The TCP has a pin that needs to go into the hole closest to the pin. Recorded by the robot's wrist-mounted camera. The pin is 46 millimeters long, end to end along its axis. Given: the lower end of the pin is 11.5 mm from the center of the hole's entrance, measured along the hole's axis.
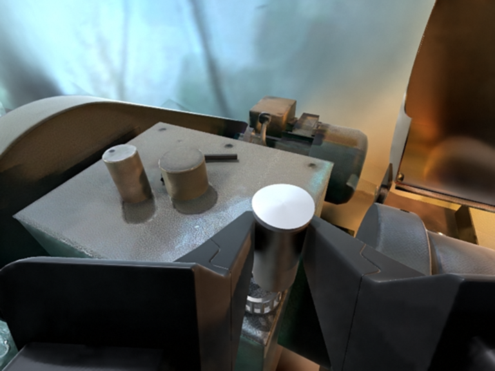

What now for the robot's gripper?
Shift the pin 7.3 mm to the left and 2.5 mm away from the viewer. Then guide it straight in.

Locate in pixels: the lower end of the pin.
[273, 272]

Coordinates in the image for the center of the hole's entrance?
[258, 278]

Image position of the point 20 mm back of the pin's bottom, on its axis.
[277, 246]

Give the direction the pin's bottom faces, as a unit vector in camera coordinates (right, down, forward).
[0.00, 0.75, 0.66]

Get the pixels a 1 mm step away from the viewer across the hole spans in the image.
1.8

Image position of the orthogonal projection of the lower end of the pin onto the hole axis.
[258, 266]

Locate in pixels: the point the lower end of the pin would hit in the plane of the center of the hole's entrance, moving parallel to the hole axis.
[272, 284]

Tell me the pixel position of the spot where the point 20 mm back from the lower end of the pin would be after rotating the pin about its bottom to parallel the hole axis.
[276, 246]
